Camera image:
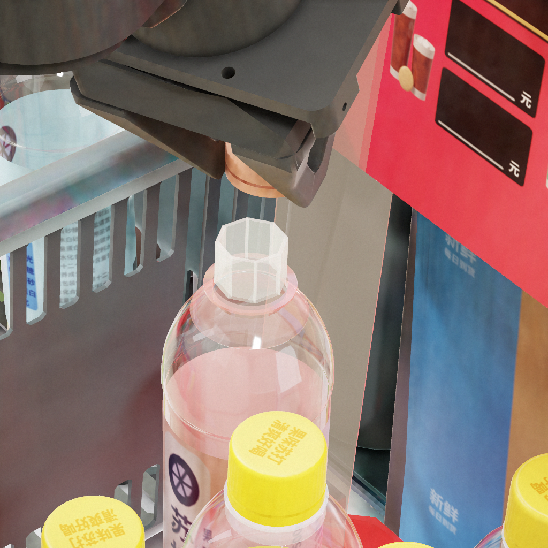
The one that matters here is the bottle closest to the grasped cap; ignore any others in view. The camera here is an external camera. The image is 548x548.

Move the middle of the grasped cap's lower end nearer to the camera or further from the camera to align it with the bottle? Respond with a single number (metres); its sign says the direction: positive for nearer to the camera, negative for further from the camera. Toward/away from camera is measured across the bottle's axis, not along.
-0.0051
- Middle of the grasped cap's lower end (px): (271, 169)
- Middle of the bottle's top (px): (251, 240)
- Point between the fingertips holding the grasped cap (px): (268, 176)
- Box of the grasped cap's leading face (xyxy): [225, 142, 317, 197]
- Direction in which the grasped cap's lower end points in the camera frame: [-0.02, 0.77, 0.64]
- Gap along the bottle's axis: 0.0333 m
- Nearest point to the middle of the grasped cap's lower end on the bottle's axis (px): (254, 159)
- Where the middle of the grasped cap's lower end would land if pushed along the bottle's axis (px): (268, 250)
